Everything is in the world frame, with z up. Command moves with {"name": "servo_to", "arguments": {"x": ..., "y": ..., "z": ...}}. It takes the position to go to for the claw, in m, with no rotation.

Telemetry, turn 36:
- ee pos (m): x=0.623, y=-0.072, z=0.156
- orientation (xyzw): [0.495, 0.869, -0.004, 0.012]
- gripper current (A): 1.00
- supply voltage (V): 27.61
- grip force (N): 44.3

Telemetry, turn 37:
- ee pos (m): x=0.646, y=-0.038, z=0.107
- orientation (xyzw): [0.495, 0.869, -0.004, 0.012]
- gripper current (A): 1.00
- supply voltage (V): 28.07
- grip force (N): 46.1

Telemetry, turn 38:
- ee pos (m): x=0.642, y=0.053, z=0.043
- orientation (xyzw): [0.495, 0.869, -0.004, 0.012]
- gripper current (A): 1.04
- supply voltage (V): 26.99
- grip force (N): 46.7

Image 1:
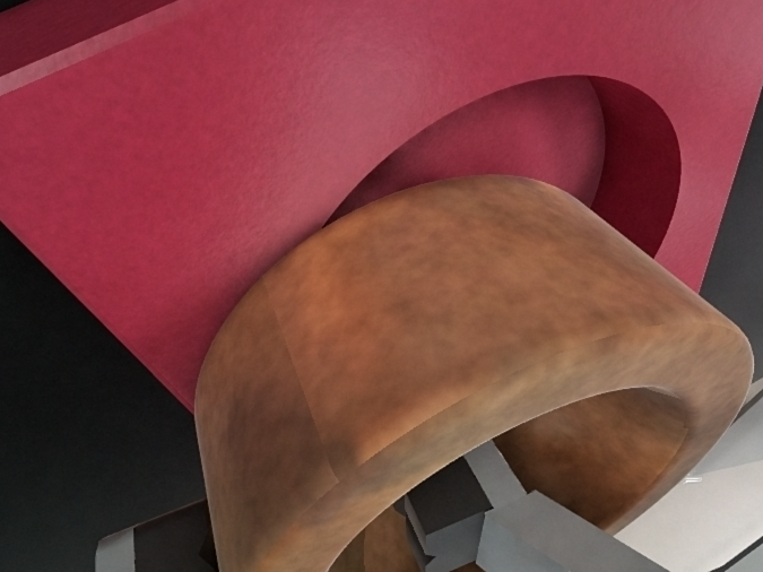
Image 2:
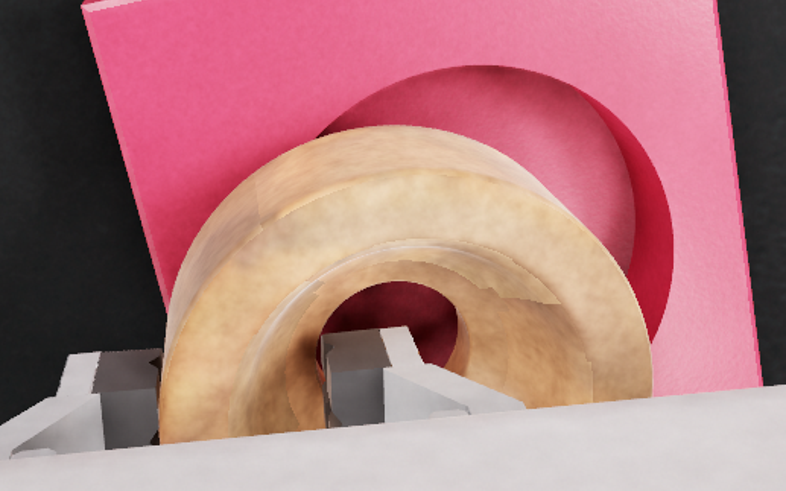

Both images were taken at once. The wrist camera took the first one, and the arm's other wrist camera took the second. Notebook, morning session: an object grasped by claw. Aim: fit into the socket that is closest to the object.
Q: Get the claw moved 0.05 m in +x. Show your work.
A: Now at x=0.642, y=0.053, z=0.043
Move by x=0.050, y=0.000, z=0.000
x: 0.642 + 0.050 = 0.692
y: 0.053 + 0.000 = 0.053
z: 0.043 + 0.000 = 0.043
Final answer: {"name": "servo_to", "arguments": {"x": 0.692, "y": 0.053, "z": 0.043}}

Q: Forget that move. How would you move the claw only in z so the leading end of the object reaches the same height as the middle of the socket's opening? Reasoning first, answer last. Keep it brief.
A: Now at x=0.642, y=0.053, z=0.043
Move by x=0.000, y=0.000, z=-0.001
x: 0.642 + 0.000 = 0.642
y: 0.053 + 0.000 = 0.053
z: 0.043 - 0.001 = 0.042
Final answer: {"name": "servo_to", "arguments": {"x": 0.642, "y": 0.053, "z": 0.042}}

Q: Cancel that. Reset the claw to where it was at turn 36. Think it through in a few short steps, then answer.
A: Now at x=0.642, y=0.053, z=0.043
Move by x=-0.019, y=-0.125, z=0.113
x: 0.642 - 0.019 = 0.623
y: 0.053 - 0.125 = -0.072
z: 0.043 + 0.113 = 0.156
Final answer: {"name": "servo_to", "arguments": {"x": 0.623, "y": -0.072, "z": 0.156}}
